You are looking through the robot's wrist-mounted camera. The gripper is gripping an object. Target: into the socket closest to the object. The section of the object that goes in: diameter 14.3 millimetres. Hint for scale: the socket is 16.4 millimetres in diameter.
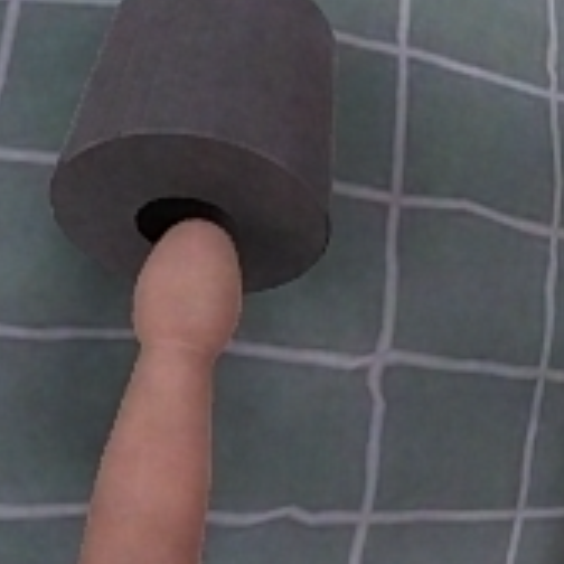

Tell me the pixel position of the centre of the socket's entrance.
(186, 228)
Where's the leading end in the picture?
(202, 225)
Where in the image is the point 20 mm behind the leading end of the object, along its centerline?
(175, 363)
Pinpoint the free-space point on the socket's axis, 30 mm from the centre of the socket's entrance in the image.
(153, 410)
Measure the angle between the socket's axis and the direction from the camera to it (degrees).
56.7°
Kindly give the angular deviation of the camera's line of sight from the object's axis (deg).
64.2°
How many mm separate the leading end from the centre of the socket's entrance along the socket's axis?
5.4 mm
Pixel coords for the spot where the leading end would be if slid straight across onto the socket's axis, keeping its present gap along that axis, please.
(181, 257)
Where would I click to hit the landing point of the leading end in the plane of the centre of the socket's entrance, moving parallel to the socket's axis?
(208, 194)
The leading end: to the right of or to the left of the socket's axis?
Right
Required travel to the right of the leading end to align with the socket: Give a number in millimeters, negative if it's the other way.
-2.3
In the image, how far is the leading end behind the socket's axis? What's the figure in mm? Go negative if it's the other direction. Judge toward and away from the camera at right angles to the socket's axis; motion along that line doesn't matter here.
-9.7
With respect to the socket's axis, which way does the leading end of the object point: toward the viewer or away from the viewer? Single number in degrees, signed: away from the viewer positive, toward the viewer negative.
-8.0
